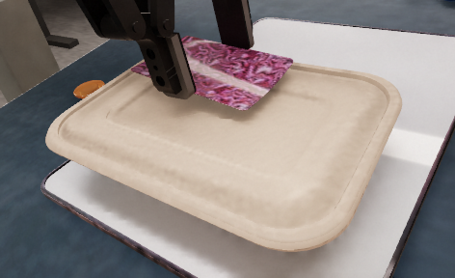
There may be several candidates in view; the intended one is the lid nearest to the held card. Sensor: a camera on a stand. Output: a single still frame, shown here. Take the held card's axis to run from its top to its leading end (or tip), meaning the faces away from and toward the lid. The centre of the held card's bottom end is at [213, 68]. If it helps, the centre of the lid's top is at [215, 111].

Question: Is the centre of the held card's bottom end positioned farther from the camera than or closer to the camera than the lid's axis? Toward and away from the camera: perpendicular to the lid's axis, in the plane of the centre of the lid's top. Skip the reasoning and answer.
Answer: farther
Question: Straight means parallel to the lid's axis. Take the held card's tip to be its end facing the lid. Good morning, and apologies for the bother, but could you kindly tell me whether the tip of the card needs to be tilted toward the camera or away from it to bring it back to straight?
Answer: Toward
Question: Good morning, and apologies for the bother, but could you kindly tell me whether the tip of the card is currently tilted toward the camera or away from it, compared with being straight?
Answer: Away
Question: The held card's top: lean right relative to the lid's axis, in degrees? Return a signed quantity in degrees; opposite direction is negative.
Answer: 5
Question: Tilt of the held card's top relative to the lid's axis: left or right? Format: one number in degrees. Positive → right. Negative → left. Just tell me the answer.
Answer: 5
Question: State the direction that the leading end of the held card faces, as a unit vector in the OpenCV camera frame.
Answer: [0.07, 0.76, 0.64]
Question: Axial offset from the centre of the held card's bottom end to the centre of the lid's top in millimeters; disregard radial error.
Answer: 11 mm
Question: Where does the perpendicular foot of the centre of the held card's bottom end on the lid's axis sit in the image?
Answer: [212, 95]
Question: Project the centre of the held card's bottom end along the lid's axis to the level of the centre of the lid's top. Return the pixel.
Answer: [216, 84]
